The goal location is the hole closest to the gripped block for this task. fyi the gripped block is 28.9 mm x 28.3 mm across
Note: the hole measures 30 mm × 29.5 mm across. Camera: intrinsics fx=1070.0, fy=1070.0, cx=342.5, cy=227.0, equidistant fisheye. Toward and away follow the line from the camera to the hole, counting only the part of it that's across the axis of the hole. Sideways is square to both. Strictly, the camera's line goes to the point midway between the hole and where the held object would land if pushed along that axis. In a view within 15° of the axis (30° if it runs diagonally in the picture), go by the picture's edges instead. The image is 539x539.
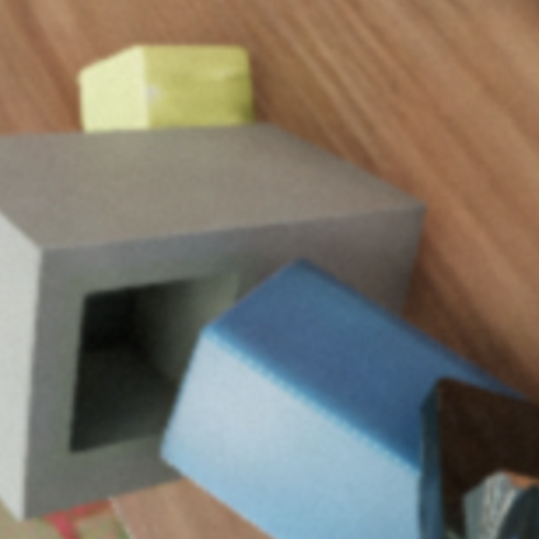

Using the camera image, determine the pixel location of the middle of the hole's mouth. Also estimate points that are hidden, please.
[154, 362]

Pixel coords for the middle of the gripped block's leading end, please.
[228, 352]

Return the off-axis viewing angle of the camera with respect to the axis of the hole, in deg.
44°

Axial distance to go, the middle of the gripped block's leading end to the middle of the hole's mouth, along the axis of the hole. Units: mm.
11 mm

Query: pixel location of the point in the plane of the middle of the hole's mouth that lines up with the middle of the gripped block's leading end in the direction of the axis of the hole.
[189, 321]

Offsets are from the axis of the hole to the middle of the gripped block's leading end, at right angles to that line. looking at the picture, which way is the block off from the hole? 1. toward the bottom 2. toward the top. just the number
2

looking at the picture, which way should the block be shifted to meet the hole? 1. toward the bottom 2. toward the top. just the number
1

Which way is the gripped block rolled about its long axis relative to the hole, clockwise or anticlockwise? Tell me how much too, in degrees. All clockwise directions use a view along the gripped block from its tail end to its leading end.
anticlockwise, 5°

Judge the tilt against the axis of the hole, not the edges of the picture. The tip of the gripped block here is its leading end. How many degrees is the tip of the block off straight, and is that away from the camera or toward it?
27°, toward the camera

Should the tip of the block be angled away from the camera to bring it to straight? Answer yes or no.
yes

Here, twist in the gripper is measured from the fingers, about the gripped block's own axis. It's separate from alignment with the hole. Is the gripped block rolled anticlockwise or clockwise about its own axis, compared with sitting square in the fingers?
anticlockwise

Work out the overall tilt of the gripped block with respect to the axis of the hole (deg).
27°

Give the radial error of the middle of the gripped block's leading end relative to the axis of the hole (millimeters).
9 mm
